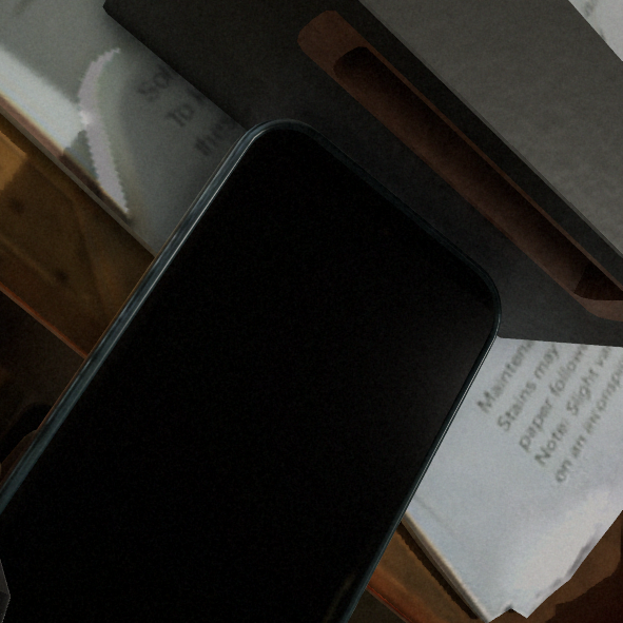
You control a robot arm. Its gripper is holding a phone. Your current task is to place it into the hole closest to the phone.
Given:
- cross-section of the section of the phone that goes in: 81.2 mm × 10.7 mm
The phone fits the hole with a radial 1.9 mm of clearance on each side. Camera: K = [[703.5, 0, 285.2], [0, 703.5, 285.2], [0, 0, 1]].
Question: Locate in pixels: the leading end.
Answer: (395, 202)

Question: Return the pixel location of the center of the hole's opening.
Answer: (486, 189)

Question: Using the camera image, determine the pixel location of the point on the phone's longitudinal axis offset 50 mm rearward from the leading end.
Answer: (291, 377)

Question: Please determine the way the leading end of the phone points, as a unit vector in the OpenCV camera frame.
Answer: [0.51, -0.82, 0.24]

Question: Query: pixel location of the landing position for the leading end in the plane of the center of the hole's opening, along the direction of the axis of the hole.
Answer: (401, 192)

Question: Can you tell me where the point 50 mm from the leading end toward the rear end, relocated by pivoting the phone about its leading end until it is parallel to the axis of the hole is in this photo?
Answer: (291, 377)

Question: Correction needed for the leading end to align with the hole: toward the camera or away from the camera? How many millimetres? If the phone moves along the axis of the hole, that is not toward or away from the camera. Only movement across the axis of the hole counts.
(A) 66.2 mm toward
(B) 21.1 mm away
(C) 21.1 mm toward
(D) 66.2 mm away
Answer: C

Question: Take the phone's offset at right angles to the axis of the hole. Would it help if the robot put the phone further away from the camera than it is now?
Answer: No

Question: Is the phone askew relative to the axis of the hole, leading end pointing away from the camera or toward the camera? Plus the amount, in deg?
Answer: 0°

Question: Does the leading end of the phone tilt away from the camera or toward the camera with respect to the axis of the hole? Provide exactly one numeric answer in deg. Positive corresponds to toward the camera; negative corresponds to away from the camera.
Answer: 0

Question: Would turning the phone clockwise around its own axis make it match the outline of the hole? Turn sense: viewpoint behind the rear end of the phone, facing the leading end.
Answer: yes

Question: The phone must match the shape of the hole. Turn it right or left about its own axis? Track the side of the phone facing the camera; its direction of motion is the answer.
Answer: right
